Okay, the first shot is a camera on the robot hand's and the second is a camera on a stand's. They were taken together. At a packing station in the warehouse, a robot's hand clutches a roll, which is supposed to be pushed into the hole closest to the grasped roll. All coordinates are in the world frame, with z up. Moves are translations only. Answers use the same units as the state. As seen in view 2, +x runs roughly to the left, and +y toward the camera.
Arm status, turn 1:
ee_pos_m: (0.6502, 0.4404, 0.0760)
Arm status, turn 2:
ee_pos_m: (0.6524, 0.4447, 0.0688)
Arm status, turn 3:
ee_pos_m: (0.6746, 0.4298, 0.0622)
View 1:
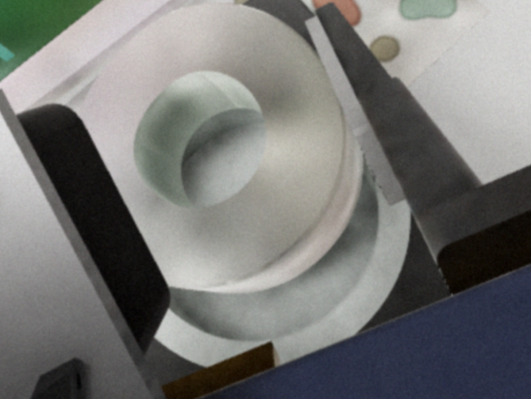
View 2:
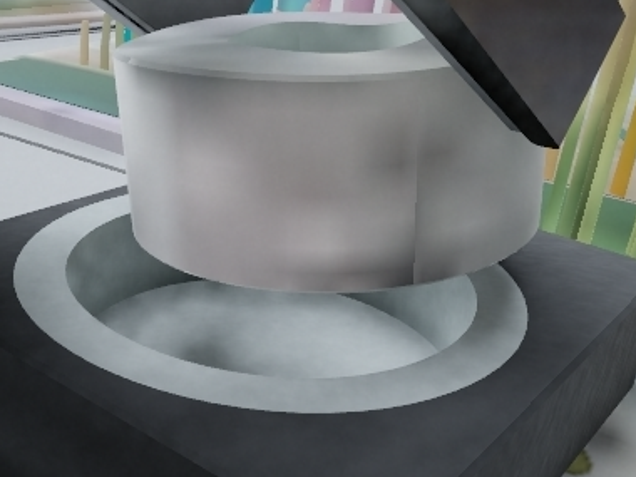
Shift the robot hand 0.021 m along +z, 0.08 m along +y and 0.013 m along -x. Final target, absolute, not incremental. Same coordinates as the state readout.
(0.6616, 0.5098, 0.0832)
